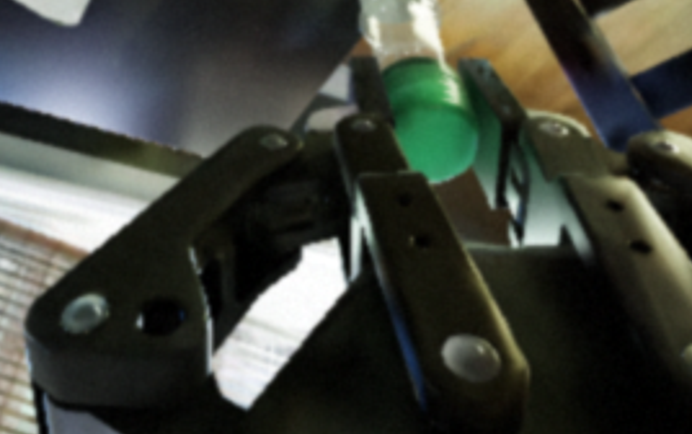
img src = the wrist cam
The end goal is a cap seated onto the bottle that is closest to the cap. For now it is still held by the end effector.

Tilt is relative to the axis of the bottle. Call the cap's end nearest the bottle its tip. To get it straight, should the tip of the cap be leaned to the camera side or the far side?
Lean it 14° to the camera side.
